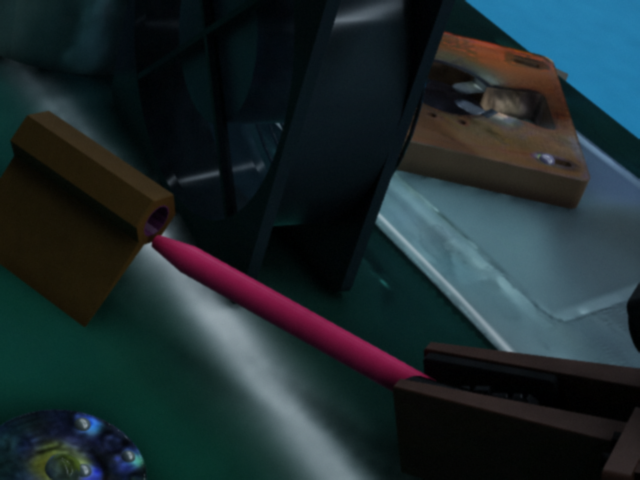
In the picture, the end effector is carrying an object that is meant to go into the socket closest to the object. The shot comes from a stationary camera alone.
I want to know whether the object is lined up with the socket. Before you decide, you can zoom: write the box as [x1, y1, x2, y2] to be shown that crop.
[80, 140, 250, 310]
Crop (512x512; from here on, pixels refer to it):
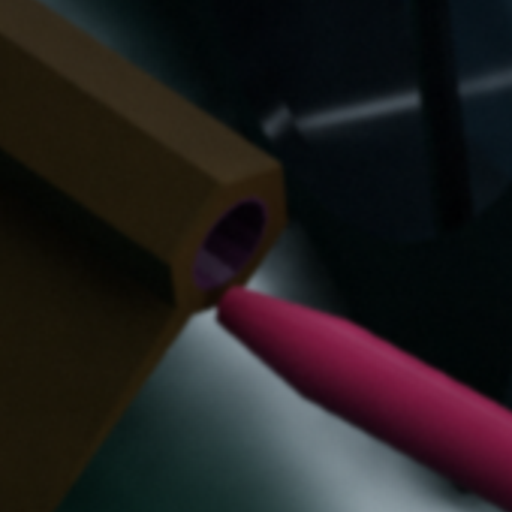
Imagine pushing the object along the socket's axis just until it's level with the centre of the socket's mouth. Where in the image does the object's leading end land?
(214, 295)
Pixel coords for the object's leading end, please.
(228, 304)
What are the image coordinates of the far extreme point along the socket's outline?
(249, 257)
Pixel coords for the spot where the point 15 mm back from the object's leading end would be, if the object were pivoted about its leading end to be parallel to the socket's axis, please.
(347, 387)
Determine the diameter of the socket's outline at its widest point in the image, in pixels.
99
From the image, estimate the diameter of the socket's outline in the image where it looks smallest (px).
47
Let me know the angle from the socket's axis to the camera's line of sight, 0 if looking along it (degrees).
63
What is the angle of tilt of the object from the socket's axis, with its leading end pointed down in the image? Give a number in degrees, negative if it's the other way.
5
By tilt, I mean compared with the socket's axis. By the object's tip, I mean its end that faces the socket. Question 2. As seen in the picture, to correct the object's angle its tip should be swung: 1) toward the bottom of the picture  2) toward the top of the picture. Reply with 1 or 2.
2
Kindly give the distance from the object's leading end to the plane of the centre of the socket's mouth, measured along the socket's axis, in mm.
1.7
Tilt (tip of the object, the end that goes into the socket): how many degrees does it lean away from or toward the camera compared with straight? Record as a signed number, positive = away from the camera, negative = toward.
-3°
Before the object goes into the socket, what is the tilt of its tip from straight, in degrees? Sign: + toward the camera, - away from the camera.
+3°
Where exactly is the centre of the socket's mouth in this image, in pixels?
(230, 243)
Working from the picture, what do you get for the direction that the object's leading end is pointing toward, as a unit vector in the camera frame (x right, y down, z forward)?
[-0.84, -0.45, 0.29]
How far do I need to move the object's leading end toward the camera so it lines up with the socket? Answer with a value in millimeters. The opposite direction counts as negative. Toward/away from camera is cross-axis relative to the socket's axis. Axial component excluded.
3.3
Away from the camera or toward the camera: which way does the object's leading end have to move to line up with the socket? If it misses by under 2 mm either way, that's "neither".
Toward
